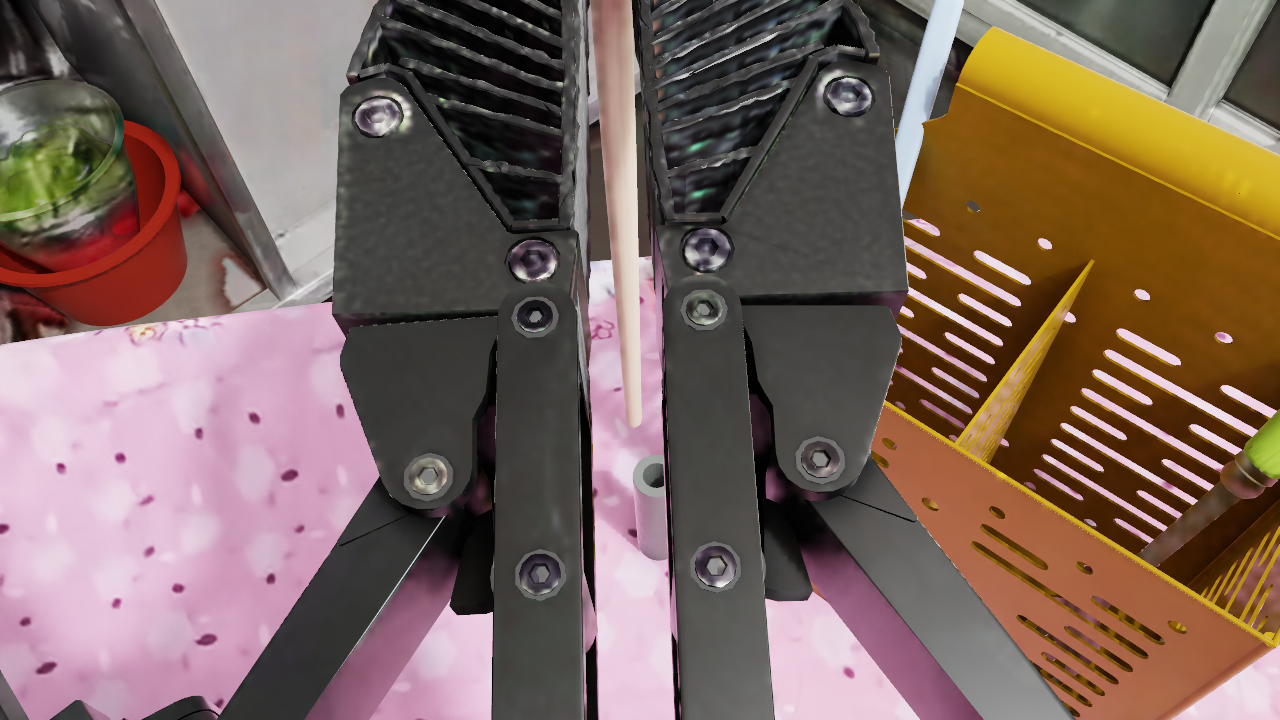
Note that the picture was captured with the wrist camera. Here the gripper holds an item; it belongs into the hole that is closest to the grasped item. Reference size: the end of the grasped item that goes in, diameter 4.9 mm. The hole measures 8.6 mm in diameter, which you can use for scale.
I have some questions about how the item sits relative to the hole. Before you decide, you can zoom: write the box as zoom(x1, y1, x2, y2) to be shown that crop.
zoom(530, 360, 720, 550)
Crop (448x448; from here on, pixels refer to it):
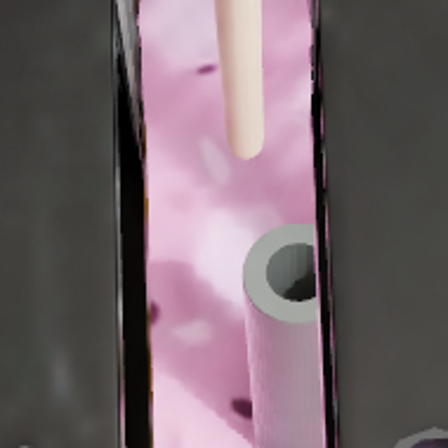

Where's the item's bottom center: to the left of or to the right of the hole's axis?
left

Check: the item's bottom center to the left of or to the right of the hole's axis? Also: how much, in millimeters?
5.9 mm left

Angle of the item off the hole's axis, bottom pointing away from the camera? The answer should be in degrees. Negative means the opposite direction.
6

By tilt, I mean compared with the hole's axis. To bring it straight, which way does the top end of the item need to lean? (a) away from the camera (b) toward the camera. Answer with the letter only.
a

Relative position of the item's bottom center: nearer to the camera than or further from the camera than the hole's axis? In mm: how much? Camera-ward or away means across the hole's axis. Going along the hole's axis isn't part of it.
2.0 mm further

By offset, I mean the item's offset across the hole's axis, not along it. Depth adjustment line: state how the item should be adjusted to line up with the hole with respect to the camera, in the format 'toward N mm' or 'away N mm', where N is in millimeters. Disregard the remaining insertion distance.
toward 2.0 mm
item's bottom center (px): (245, 146)
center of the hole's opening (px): (298, 272)
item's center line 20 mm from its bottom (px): (241, 76)
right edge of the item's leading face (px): (263, 145)
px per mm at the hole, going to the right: 7.5
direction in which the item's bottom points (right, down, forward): [0.02, 0.45, 0.89]

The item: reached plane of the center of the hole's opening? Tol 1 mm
no
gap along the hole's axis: 31.0 mm
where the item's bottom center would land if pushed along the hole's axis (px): (253, 261)
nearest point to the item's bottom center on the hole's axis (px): (293, 157)
